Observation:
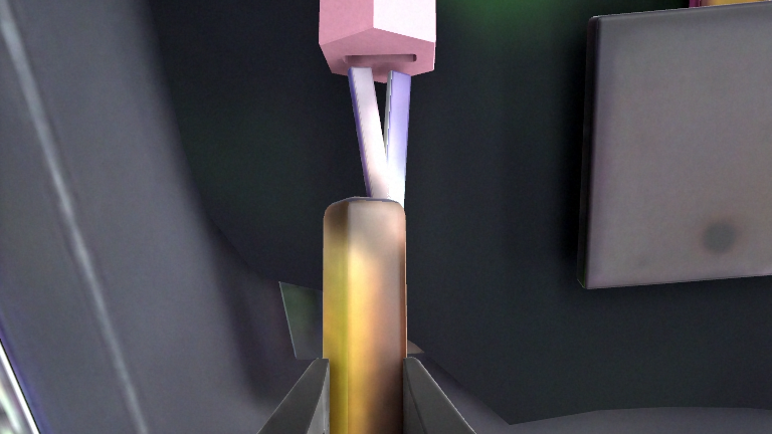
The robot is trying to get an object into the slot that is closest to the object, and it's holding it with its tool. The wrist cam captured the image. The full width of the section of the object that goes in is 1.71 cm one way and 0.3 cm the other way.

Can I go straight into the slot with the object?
No. Twist the object 30° anticlockwise, as seen from its back end. Then slide it straight in.
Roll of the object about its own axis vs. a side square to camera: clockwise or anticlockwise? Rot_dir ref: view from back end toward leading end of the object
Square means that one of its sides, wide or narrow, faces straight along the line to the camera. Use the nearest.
Clockwise
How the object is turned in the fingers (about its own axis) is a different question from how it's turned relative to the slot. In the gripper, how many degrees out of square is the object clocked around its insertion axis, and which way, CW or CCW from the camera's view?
24° CW
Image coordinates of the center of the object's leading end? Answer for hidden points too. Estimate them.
(380, 68)
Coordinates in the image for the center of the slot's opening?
(379, 58)
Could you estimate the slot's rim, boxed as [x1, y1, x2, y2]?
[341, 53, 416, 63]
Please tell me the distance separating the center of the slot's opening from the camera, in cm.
13.1 cm
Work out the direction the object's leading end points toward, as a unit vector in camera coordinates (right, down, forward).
[0.00, -0.99, 0.11]
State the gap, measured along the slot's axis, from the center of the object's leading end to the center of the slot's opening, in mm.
2.5
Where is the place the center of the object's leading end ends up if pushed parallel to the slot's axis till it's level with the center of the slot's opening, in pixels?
(380, 59)
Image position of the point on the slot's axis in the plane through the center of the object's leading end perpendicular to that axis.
(379, 68)
